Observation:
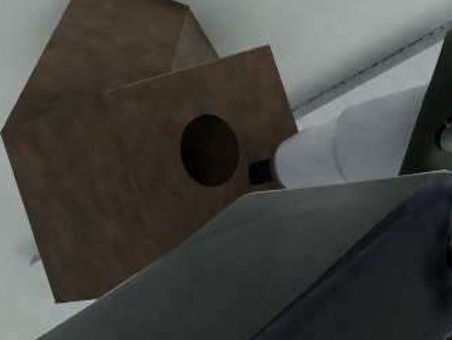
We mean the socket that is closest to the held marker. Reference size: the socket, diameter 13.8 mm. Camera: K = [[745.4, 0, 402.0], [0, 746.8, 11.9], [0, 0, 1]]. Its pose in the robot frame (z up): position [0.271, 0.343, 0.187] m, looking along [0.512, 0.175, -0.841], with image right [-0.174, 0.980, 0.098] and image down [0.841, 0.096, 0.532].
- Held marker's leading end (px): (250, 174)
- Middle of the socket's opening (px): (210, 150)
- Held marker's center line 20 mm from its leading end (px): (330, 156)
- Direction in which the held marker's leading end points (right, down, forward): [-0.84, 0.28, 0.48]
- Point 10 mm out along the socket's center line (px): (245, 140)
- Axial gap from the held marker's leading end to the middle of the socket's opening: 0.9 mm
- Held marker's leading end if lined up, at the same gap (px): (213, 149)
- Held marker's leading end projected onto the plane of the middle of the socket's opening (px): (247, 175)
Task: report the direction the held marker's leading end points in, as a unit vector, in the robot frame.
[0.62, -0.71, -0.34]
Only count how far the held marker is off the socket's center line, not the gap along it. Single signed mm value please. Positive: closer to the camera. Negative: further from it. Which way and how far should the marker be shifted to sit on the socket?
7.5
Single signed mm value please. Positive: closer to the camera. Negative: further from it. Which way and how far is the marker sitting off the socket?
-7.5
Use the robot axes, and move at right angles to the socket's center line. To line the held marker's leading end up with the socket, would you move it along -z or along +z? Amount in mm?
0.6 mm +z
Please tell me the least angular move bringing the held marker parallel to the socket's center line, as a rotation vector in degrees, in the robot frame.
[4, 2, 4]
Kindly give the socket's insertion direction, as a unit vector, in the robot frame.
[0.66, -0.64, -0.40]
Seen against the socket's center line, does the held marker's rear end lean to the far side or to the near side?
Far side
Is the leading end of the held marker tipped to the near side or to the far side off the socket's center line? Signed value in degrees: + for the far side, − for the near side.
-6
